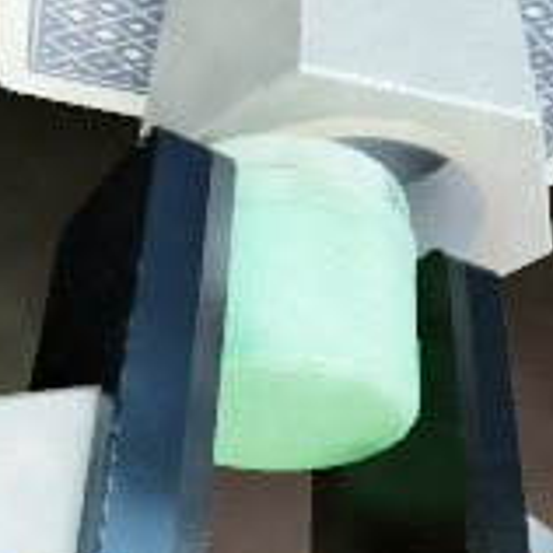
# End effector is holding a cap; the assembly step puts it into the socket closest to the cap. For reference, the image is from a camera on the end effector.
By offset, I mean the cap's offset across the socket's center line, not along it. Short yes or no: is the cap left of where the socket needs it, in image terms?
Yes
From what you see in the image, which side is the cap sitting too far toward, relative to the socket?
The left
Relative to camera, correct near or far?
Far
